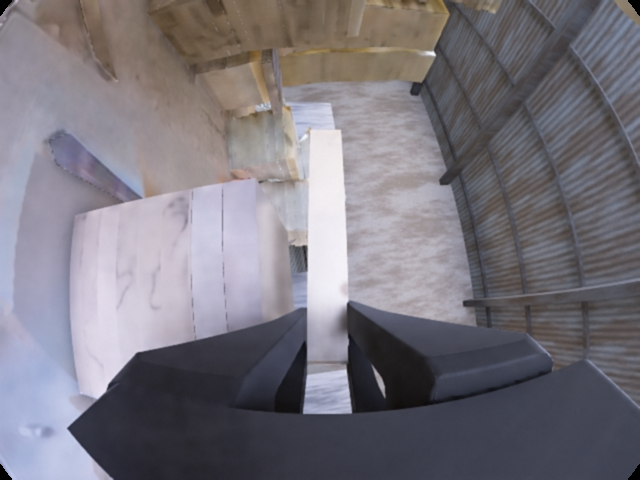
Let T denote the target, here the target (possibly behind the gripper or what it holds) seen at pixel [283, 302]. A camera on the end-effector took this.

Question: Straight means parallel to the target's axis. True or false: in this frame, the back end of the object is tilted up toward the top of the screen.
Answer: False

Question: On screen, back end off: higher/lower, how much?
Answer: Lower, 6°

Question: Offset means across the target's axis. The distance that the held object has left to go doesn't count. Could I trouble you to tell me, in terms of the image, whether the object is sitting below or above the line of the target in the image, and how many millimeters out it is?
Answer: Above, 19 mm

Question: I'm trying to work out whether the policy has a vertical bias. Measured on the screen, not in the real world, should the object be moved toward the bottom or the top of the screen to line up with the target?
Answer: Bottom

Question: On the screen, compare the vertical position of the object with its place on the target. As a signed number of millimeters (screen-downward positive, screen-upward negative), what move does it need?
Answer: +19 mm
